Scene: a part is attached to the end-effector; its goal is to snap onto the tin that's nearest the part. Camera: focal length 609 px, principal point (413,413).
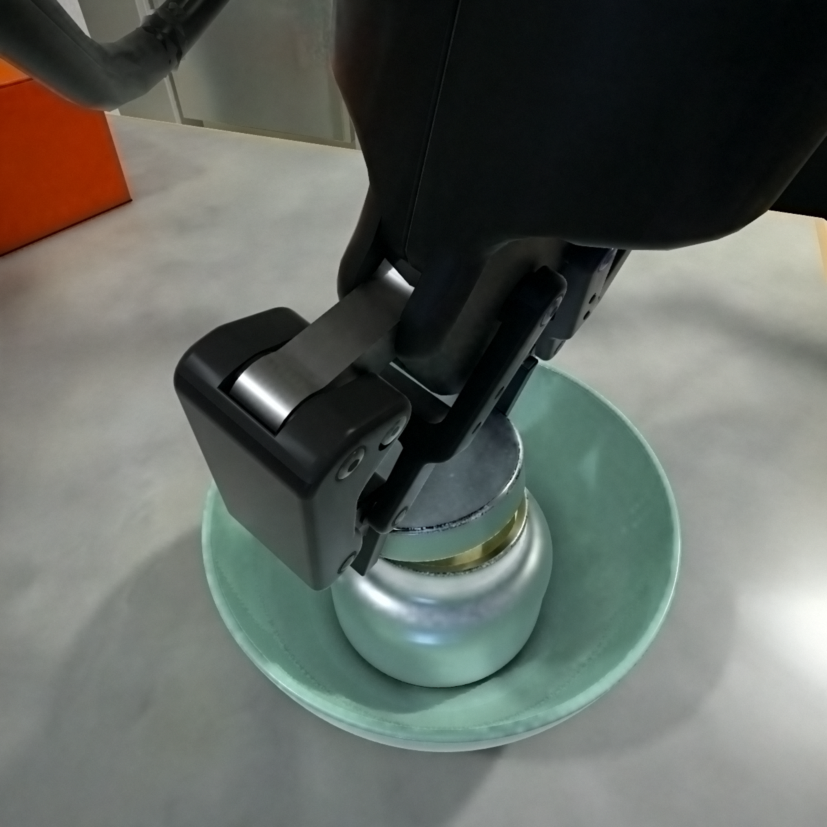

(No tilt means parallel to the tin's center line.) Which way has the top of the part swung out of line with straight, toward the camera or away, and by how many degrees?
Away from the camera, 6.4°
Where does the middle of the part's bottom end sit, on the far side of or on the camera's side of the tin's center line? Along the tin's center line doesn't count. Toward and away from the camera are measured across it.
far side
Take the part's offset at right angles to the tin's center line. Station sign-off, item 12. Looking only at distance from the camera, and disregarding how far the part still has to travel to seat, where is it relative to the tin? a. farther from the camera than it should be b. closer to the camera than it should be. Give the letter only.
a
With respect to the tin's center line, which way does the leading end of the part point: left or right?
right
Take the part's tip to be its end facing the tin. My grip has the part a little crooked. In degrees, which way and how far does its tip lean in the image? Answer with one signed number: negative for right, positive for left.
-8.1°
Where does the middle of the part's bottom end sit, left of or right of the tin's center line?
left
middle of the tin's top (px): (439,495)
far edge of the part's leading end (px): (429,418)
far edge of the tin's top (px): (441,429)
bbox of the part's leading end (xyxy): [329, 417, 525, 562]
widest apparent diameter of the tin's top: 179 px
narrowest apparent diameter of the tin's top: 145 px
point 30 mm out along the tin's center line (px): (442,435)
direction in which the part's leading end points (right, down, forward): [0.14, 0.76, 0.63]
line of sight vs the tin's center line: 36.1°
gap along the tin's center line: 5.5 mm
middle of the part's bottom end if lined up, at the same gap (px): (440,485)
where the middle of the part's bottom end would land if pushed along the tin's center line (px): (425,491)
